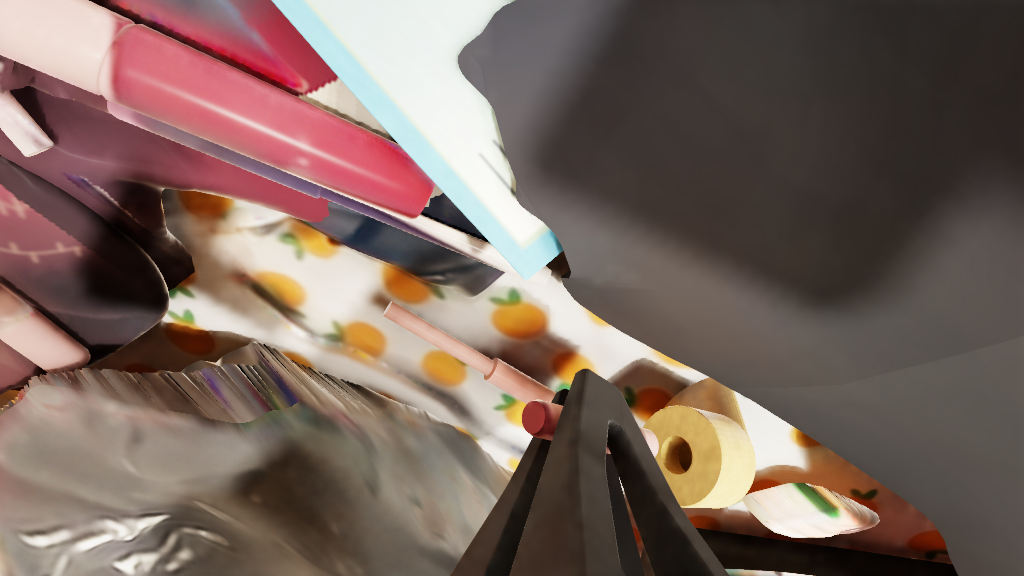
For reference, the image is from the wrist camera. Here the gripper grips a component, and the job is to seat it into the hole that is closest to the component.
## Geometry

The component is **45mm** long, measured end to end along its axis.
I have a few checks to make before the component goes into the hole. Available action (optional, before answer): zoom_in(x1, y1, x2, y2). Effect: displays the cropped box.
zoom_in(620, 390, 730, 500)
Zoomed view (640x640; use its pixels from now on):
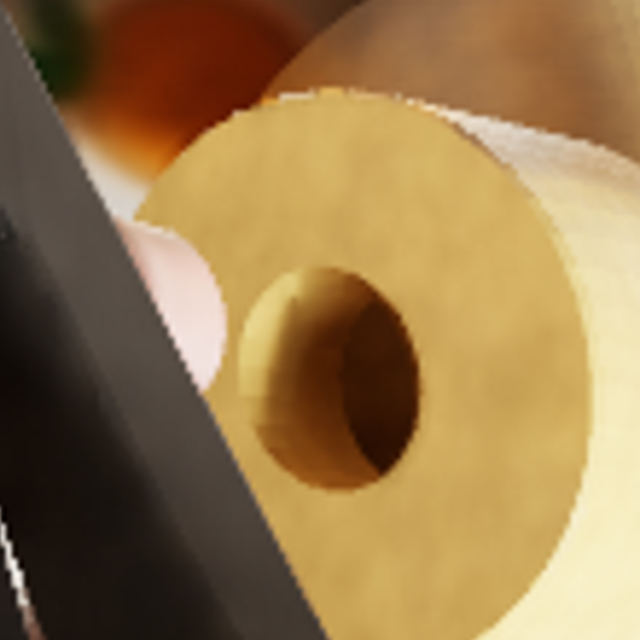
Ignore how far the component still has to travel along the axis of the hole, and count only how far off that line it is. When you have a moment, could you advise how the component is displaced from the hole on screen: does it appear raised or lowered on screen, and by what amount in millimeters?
Raised, 1.5 mm
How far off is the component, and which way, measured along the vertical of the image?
1.5 mm toward the top
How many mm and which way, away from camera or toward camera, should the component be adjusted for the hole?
2.5 mm away from the camera.
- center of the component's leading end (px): [150, 321]
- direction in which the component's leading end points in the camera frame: [0.72, 0.32, 0.61]
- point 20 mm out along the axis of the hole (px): [106, 348]
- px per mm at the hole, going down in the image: 19.6
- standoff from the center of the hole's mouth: 20.1 mm
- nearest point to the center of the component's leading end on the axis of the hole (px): [104, 348]
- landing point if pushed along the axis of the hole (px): [372, 353]
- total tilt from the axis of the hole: 4 degrees
